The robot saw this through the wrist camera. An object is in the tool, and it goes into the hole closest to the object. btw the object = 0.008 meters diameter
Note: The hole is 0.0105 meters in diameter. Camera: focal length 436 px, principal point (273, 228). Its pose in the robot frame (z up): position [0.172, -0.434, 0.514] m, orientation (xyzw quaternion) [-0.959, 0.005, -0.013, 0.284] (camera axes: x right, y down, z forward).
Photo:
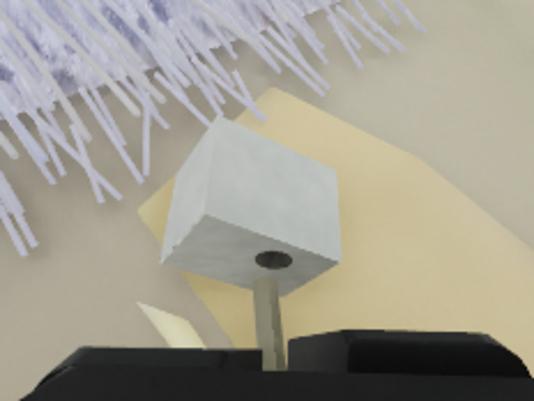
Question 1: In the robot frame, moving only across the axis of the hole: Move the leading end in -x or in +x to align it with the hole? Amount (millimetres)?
3 mm +x
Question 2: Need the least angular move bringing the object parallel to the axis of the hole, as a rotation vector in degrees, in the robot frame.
[0, 0, -7]
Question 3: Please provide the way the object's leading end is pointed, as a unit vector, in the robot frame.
[-0.08, 1.00, 0.01]
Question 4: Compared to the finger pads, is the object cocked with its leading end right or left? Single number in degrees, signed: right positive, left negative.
-7
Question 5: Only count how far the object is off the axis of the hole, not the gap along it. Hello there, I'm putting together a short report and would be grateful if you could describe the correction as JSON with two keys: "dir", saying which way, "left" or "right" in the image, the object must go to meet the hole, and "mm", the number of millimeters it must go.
{"dir": "right", "mm": 3}
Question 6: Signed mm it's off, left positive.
3 mm
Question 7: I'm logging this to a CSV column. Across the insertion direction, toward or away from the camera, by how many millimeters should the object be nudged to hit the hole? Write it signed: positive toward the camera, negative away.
3
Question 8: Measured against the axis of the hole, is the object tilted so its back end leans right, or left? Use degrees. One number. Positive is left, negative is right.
-7
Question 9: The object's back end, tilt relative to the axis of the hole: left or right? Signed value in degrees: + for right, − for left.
+7
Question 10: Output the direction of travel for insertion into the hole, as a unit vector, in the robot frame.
[0.05, 1.00, 0.00]
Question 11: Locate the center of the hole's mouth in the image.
(273, 260)
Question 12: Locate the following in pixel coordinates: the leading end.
(264, 282)
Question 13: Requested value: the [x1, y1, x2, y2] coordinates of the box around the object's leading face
[252, 276, 277, 287]
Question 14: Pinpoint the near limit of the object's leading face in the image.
(264, 276)
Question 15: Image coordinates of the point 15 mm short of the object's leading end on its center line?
(268, 327)
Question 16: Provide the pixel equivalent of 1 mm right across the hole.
3.1
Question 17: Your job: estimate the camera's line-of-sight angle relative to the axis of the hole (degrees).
61
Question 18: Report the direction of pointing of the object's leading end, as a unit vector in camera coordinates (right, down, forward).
[-0.09, -0.84, 0.54]
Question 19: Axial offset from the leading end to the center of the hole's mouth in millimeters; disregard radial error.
6 mm
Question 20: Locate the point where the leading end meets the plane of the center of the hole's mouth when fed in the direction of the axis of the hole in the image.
(265, 264)
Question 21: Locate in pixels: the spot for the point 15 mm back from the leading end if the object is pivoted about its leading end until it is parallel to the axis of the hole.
(262, 327)
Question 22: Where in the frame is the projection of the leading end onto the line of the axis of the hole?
(273, 277)
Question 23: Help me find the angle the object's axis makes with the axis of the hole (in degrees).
7
